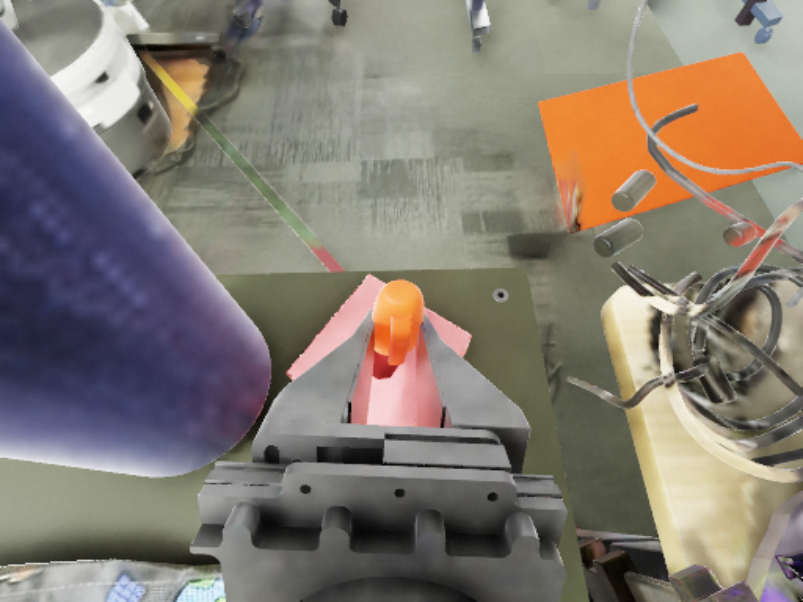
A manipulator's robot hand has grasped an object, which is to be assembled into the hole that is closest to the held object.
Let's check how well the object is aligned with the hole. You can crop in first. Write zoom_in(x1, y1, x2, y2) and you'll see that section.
zoom_in(290, 230, 460, 400)
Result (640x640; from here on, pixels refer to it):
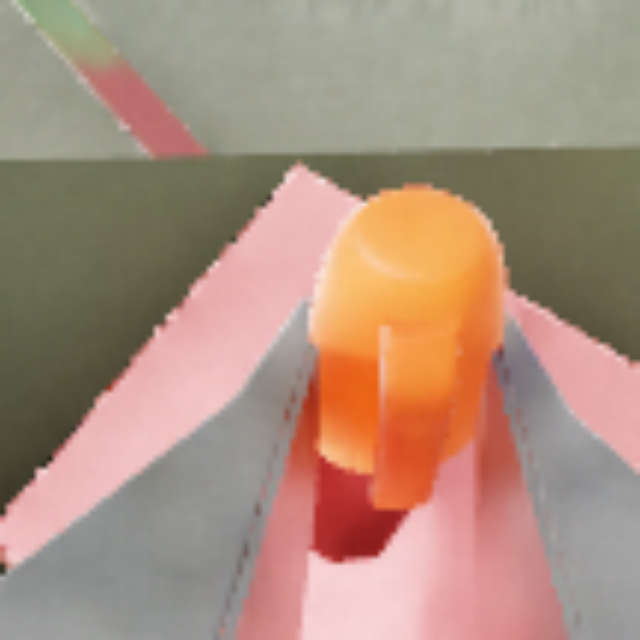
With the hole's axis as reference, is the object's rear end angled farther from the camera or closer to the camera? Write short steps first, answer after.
If it were straight, the object would be seen about 22° from end-on
It's seen about 20° from end-on
Its rear end leans 22 - 20 = 2° closer to the camera, so its bottom points farther from the camera
Answer: Closer
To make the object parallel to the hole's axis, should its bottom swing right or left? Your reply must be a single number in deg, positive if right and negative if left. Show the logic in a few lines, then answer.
Bottom at [394, 420]
50 mm back along its center line: [421, 241]
If it were straight, that would be at [377, 225]
The difference has a component of 40.8 px right
At about 10.49 px/mm, that's 40.8 / 10.49 = 3.9 mm
Its rear end leans asin(3.9 / 50) = 4° that way, so its bottom points left
Answer: 4
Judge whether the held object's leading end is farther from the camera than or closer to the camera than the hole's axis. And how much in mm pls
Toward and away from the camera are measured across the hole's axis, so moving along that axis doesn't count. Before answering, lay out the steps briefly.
Bottom at [394, 420], hole at [345, 465]
Gap along the axis ≈ 6.8 mm
Pushed straight in, it lands at [396, 440]
Its miss has a component of 17.5 px farther from the camera
Scale that way ≈ 7.35 px/mm
Offset = 17.5 / 7.35 = 2.4 mm
Answer: Farther, 2.4 mm
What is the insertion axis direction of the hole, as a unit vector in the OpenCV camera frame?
[0.02, 0.46, 0.89]
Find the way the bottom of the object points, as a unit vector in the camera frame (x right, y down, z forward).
[-0.07, 0.43, 0.90]
